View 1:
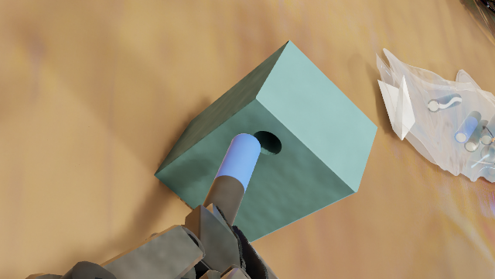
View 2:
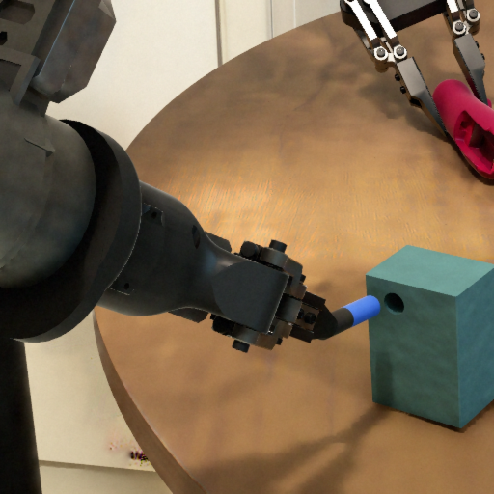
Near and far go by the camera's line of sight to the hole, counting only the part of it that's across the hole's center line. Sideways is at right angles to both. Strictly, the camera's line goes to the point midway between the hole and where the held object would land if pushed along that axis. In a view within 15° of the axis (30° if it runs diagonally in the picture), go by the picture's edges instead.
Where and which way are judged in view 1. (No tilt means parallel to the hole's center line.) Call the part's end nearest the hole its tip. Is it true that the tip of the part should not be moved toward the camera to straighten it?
No

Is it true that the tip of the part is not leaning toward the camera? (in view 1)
Yes

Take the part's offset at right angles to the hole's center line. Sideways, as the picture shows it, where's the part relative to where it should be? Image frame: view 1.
Too far left

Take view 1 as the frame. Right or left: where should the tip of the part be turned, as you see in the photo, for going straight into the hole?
right

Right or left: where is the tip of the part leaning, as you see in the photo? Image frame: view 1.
left

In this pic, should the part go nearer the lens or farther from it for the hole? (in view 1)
Farther

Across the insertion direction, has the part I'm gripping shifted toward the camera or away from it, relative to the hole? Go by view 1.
It has shifted toward the camera.
